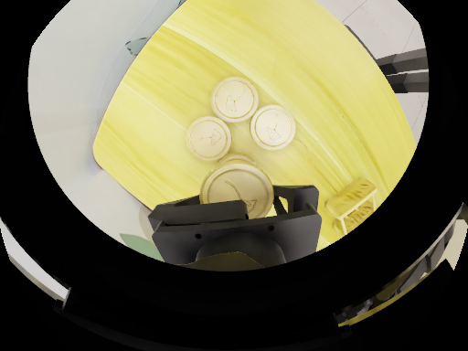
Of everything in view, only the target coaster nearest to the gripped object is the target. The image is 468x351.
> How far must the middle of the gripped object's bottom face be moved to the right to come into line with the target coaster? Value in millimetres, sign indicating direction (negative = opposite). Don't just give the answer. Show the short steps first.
Leading end at (236,195), target coaster at (237,177)
Gap along the axis ≈ 100.6 mm
Pushed straight on, it lands at (236,168)
Its miss has a component of 0.3 px to the left
Scale that way ≈ 0.6 px/mm
Offset = 0.3 / 0.6 = 0.5 mm
Answer: 0.5

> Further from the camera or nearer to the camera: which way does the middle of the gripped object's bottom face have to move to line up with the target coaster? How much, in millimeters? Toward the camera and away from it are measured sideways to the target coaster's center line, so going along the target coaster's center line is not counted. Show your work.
Leading end at (236,195), target coaster at (237,177)
Gap along the axis ≈ 100.6 mm
Pushed straight on, it lands at (236,168)
Its miss has a component of 8.7 px nearer to the camera
Scale that way ≈ 0.57 px/mm
Offset = 8.7 / 0.57 = 15.3 mm
Answer: Further, 15.3 mm
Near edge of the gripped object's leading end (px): (236,159)
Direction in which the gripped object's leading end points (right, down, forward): [0.00, -0.34, 0.94]
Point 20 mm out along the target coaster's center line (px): (237,181)
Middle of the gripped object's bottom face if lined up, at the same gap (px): (237,207)
